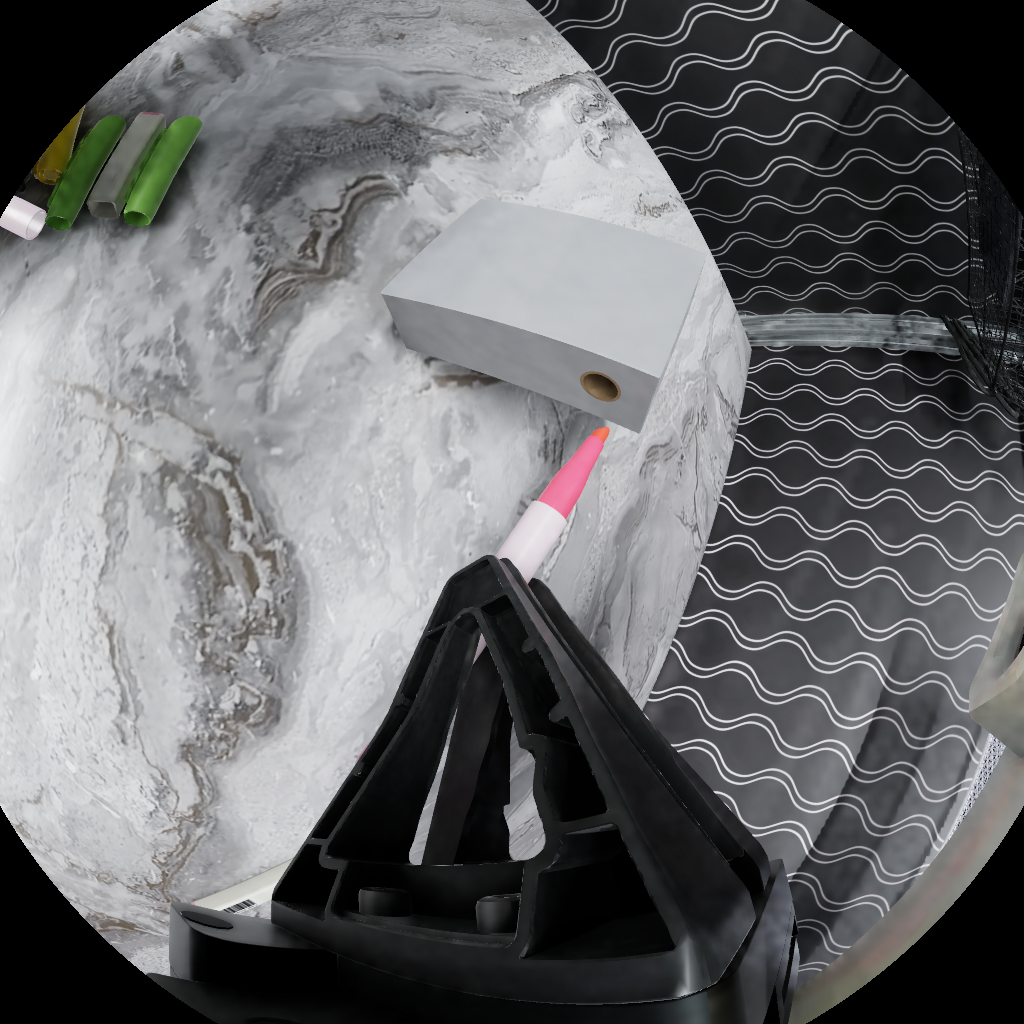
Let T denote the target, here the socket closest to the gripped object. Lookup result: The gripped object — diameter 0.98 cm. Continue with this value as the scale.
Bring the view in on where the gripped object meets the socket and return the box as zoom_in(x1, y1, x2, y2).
zoom_in(480, 370, 690, 580)
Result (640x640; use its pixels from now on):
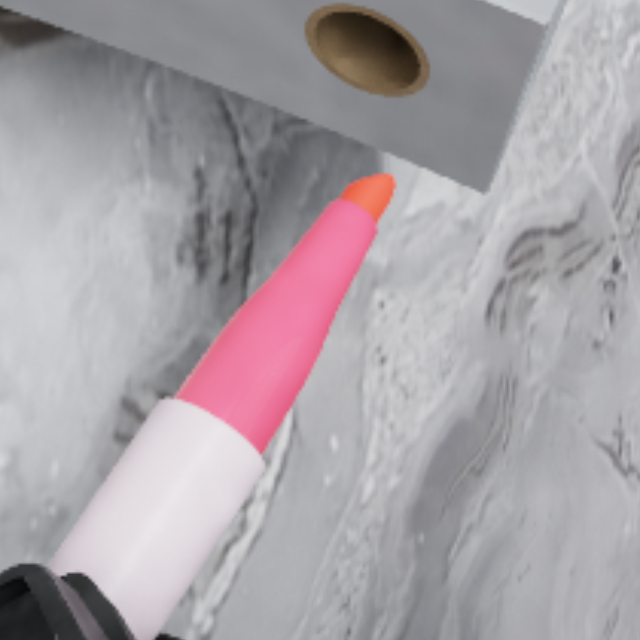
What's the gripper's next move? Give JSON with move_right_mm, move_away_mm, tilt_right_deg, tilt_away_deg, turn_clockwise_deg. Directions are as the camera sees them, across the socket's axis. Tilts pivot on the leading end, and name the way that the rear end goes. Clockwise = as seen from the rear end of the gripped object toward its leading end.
{"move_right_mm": -5.8, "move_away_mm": 2.9, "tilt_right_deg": 6, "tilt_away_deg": -1, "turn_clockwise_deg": 0}
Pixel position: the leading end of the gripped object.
(379, 175)
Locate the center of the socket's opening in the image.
(366, 51)
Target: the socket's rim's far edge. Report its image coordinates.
(353, 80)
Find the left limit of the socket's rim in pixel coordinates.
(315, 26)
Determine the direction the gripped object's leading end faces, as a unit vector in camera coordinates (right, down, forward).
[0.55, -0.80, 0.22]
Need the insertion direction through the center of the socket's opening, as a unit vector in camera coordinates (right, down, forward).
[0.46, -0.85, 0.25]
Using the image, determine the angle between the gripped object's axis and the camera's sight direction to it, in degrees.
60 deg
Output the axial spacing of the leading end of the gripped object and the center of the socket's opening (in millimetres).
13 mm
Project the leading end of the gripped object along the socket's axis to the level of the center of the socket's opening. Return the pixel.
(432, 64)
